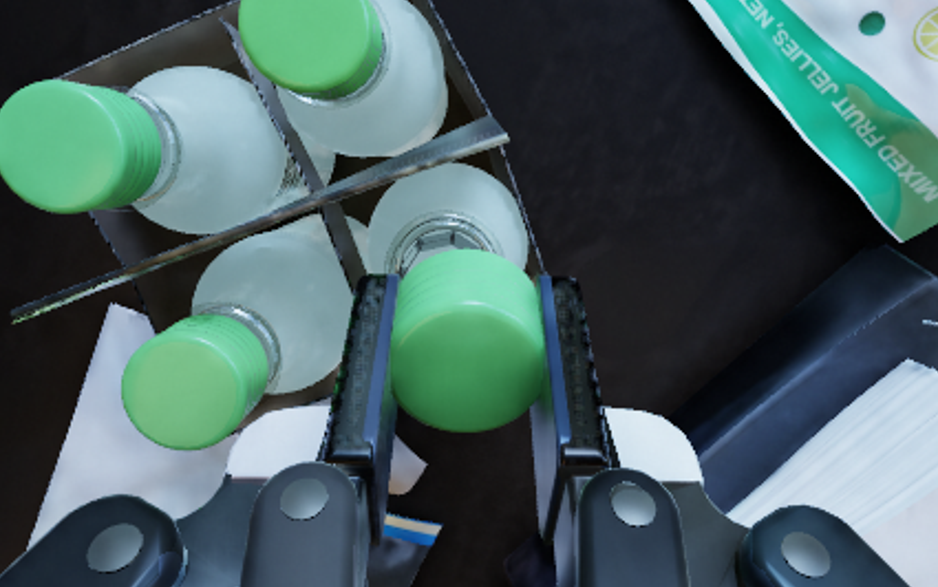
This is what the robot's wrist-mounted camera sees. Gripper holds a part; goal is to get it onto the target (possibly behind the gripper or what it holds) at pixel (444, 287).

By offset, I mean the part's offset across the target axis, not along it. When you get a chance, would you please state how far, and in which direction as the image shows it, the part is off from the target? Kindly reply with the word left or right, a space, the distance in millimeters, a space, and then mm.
right 4 mm
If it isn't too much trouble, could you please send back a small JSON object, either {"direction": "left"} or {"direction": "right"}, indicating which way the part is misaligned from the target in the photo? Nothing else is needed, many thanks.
{"direction": "right"}
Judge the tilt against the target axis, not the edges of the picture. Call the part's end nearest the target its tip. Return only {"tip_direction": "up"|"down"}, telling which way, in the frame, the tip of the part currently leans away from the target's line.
{"tip_direction": "up"}
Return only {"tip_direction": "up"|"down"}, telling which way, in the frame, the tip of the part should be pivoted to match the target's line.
{"tip_direction": "down"}
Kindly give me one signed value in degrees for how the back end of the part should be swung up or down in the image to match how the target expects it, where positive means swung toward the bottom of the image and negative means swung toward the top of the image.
-20°
